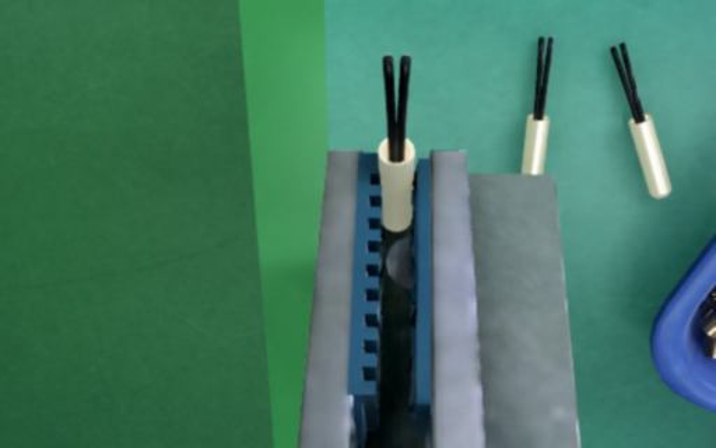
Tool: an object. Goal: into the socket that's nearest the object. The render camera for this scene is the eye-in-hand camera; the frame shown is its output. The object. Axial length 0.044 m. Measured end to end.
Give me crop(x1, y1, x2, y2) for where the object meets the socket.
crop(310, 110, 560, 360)
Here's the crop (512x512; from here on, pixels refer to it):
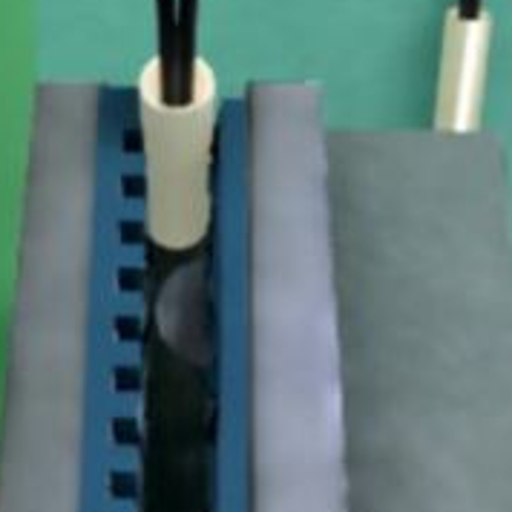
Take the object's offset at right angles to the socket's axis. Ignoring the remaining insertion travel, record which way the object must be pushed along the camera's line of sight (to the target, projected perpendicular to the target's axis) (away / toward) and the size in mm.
Toward, 2 mm
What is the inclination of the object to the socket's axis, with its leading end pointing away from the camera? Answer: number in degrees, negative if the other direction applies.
-1
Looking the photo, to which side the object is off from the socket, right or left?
Left
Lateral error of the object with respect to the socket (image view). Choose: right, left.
Left
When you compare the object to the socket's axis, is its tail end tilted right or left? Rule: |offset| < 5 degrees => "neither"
neither
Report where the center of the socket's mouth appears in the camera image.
(213, 311)
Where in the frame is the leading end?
(176, 227)
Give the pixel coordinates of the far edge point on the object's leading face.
(178, 200)
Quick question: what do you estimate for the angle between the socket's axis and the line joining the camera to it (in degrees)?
26 degrees
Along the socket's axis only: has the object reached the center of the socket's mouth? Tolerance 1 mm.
No
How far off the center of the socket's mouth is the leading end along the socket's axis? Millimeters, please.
13 mm
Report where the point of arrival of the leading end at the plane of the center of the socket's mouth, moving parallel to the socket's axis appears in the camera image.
(175, 290)
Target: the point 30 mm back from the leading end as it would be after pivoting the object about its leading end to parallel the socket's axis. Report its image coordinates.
(180, 28)
